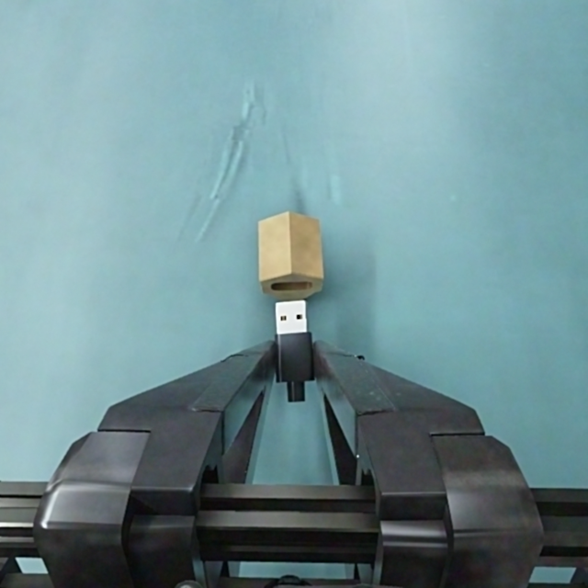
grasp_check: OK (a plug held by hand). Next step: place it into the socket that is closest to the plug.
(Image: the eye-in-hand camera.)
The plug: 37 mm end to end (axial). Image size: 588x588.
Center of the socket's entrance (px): (291, 286)
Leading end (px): (291, 303)
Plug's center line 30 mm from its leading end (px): (295, 382)
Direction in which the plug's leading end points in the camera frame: [-0.05, -0.97, 0.24]
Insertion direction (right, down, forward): [-0.04, -0.94, 0.33]
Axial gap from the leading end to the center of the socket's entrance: 9.9 mm
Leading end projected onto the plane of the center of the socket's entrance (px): (290, 279)

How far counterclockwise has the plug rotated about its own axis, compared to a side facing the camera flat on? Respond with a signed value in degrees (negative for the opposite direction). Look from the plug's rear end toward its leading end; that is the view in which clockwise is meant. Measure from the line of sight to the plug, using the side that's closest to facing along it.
10

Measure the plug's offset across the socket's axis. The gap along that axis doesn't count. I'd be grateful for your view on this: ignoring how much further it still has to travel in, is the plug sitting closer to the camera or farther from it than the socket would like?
closer

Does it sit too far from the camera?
No.

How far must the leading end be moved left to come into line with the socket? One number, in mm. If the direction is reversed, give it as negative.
-0.3

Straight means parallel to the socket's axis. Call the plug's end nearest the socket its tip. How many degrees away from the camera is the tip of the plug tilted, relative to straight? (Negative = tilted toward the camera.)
-5°

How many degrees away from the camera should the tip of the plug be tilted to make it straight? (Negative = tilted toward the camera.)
5°

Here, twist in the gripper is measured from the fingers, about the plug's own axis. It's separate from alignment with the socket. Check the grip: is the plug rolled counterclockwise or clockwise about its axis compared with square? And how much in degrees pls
Counterclockwise, 9 degrees
